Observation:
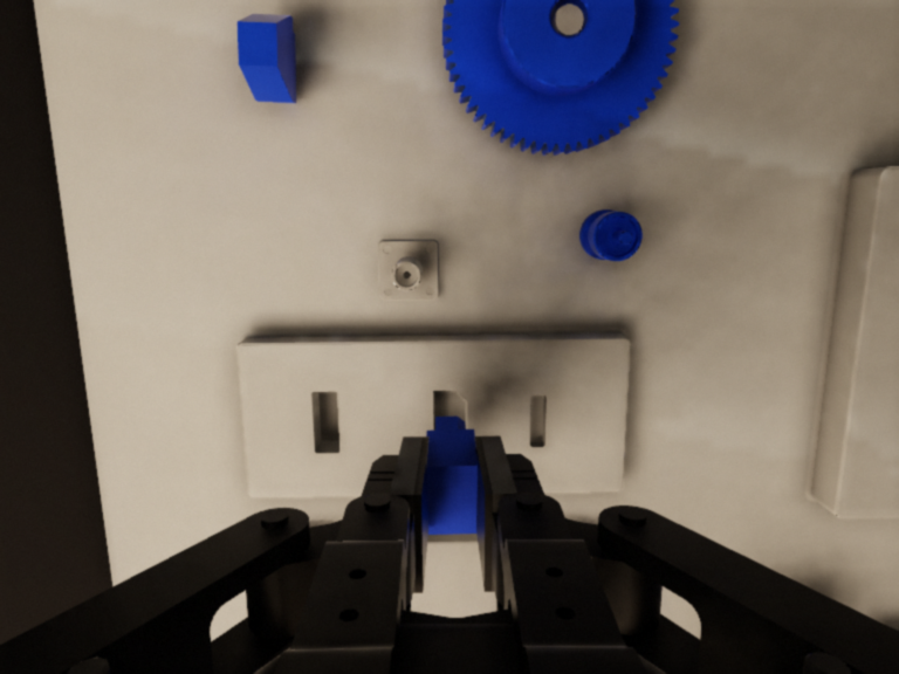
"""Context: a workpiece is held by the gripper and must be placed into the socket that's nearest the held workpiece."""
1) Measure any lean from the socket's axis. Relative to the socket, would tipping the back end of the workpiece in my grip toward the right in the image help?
Yes
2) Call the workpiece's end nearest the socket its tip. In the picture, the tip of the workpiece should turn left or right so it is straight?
left
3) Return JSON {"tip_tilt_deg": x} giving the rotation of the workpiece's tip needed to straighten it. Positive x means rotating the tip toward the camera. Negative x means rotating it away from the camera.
{"tip_tilt_deg": -12.6}
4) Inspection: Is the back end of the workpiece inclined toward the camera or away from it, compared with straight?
The back end is inclined 12.6° away from the camera.
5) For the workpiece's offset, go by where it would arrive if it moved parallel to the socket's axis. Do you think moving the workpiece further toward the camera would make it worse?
No
